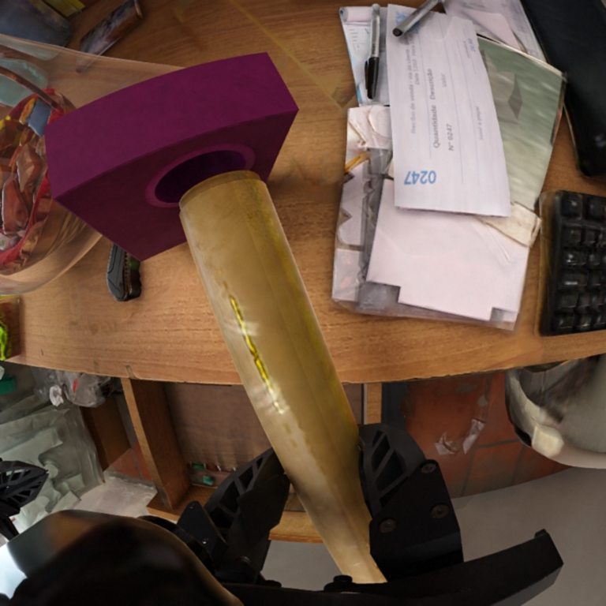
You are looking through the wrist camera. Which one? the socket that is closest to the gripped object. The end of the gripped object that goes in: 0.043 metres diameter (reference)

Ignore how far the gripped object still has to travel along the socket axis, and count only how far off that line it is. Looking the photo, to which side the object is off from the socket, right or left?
Right
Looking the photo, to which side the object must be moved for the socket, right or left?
Left
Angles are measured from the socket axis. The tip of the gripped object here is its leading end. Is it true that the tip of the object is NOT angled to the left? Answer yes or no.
yes
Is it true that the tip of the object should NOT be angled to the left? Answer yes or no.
no
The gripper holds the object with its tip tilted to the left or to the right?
The tip is tilted to the right.
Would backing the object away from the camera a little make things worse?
Yes
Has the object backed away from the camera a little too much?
Yes
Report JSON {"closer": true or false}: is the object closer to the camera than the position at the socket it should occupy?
{"closer": false}
